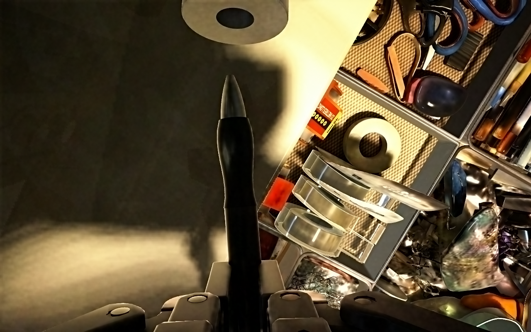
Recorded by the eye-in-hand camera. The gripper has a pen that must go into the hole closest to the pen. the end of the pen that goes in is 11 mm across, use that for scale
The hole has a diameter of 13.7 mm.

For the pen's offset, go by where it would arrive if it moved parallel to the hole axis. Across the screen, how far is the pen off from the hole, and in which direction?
1 mm to the left
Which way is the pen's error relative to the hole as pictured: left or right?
Left
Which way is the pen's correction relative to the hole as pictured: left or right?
Right
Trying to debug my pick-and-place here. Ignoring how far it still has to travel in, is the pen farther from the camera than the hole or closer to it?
Farther
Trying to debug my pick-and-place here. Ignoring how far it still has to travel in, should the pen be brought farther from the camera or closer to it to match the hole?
Closer
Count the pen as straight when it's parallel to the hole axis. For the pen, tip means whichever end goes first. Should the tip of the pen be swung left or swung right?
It should be swung right.
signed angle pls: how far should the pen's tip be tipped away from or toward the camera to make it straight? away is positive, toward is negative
+9°
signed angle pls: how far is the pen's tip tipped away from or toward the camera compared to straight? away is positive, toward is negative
-9°
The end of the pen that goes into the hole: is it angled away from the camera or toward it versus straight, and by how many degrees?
Toward the camera, 9°
